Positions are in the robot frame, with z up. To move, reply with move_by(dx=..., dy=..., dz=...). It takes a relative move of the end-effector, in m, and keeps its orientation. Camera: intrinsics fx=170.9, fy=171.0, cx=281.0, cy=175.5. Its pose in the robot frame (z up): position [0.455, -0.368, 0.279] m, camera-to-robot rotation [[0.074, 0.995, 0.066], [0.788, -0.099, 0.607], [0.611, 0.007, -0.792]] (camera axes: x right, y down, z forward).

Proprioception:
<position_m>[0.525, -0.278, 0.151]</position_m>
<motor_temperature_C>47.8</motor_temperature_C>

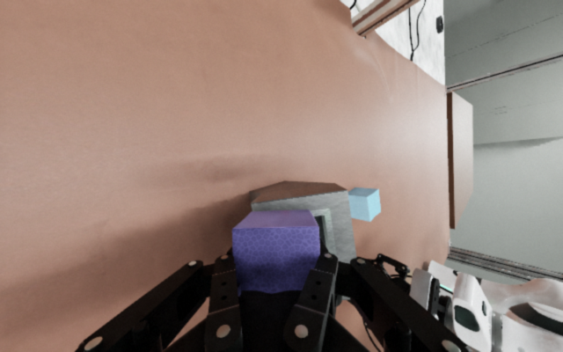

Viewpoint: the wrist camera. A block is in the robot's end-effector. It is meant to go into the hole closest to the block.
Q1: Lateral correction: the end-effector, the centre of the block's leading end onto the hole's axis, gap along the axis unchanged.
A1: move_by(dx=0.011, dy=0.012, dz=0.012)
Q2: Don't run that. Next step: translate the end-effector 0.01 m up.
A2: move_by(dx=0.000, dy=0.000, dz=0.010)
